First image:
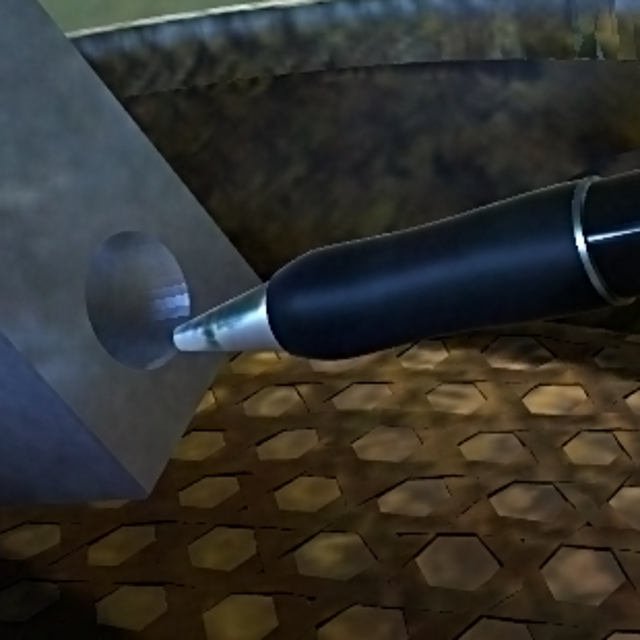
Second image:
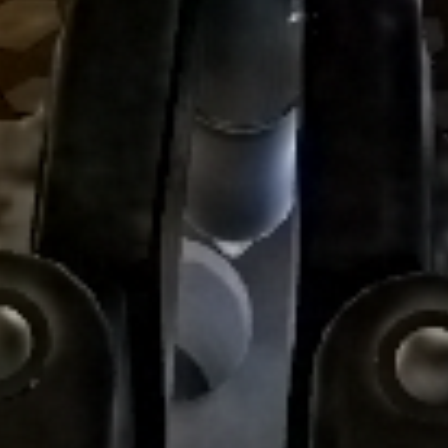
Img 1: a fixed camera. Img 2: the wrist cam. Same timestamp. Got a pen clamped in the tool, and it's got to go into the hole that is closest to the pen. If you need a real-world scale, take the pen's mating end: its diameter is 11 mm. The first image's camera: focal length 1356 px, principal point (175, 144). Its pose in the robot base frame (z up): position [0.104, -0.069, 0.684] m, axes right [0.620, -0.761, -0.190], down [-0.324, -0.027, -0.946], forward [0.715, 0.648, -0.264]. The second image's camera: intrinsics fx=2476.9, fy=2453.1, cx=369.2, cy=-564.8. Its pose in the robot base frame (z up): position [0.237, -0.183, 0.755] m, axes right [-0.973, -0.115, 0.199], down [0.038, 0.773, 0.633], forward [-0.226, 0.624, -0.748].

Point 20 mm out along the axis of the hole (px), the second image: (191, 253)
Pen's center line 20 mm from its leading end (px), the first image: (335, 302)
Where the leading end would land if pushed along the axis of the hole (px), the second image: (221, 275)
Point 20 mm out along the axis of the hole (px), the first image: (268, 273)
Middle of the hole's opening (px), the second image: (169, 319)
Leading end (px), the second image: (233, 243)
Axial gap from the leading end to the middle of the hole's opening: 10 mm
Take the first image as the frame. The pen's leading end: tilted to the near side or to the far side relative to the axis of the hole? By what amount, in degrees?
5.7° to the near side
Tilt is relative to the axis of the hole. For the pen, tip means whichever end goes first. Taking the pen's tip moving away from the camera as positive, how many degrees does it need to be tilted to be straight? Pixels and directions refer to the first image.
5.7°
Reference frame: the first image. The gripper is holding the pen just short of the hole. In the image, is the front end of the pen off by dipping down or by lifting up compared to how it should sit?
down
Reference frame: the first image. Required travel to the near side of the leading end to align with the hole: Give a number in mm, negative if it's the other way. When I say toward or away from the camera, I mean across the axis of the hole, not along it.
-4
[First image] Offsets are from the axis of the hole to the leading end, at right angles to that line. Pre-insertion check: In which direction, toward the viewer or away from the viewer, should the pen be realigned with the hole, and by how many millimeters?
Away from the viewer, 4 mm
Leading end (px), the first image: (181, 338)
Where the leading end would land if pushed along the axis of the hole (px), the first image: (119, 348)
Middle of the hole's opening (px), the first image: (139, 299)
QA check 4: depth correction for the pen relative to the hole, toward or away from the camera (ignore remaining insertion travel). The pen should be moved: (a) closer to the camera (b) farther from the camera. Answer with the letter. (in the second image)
a
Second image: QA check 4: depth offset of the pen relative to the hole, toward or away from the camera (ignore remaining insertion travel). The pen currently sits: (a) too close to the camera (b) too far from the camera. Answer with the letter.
b
